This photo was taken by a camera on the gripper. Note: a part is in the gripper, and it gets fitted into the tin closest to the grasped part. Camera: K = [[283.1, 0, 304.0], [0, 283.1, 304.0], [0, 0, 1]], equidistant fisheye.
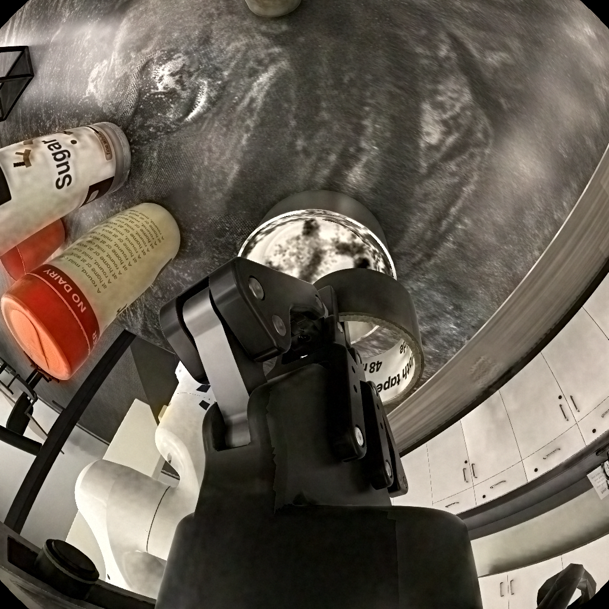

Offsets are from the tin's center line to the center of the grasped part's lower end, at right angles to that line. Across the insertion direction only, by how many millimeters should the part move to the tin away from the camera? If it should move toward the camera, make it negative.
-21.3 mm
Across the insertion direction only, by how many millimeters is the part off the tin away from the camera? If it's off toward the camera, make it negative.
+21.3 mm
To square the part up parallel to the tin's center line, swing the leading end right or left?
Left
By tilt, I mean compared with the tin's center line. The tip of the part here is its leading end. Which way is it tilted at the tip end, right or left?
right
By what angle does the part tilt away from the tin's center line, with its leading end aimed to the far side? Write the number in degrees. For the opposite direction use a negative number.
0
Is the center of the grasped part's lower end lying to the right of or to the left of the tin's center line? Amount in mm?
33.1 mm right
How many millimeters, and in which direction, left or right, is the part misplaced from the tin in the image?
33.1 mm, right
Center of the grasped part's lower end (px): [357, 320]
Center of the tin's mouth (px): [313, 290]
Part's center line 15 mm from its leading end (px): [356, 334]
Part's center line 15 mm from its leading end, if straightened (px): [357, 334]
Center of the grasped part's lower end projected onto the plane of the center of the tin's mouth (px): [357, 316]
